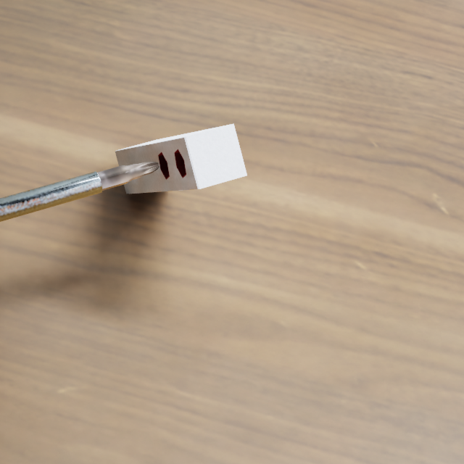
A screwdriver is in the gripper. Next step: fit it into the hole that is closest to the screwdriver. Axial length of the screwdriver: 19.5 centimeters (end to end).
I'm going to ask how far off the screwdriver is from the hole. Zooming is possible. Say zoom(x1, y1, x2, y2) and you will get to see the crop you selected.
zoom(60, 110, 190, 240)
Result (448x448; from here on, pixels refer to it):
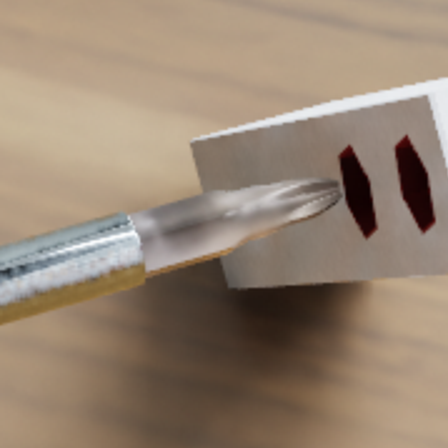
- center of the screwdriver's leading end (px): (337, 188)
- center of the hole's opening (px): (357, 192)
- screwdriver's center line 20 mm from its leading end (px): (170, 236)
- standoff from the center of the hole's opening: 4 mm
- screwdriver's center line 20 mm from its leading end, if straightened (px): (168, 235)
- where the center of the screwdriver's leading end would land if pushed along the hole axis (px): (368, 180)

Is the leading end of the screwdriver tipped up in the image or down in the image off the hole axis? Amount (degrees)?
1° up

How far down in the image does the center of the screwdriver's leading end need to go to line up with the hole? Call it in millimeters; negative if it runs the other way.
1

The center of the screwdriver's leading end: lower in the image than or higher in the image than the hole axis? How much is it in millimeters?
1 mm higher

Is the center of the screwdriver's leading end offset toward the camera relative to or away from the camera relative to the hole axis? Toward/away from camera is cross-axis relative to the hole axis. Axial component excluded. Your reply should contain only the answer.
toward

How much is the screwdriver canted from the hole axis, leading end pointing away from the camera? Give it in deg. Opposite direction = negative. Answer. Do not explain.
1
